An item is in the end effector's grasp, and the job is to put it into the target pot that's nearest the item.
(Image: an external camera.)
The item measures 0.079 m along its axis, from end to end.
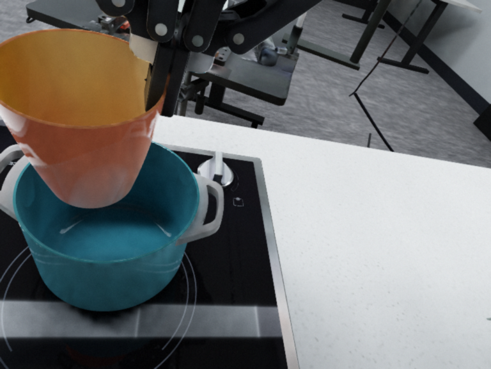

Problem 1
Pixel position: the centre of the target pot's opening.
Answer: [114, 187]
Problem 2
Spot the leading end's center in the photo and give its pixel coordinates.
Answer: [93, 177]
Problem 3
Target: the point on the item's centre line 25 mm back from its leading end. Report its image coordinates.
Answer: [90, 151]
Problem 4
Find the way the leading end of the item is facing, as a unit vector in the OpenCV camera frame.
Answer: [-0.27, 0.63, 0.73]
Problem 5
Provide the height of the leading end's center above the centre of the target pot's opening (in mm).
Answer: 4
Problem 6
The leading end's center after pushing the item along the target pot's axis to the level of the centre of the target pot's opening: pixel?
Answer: [94, 182]
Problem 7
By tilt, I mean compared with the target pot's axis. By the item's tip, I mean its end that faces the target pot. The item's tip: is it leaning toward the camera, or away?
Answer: away
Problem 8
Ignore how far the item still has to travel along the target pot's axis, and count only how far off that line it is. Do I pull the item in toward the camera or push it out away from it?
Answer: Pull it in toward the camera, 5 mm.
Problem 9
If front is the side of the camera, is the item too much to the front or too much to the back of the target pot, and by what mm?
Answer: Too much to the back, 5 mm.
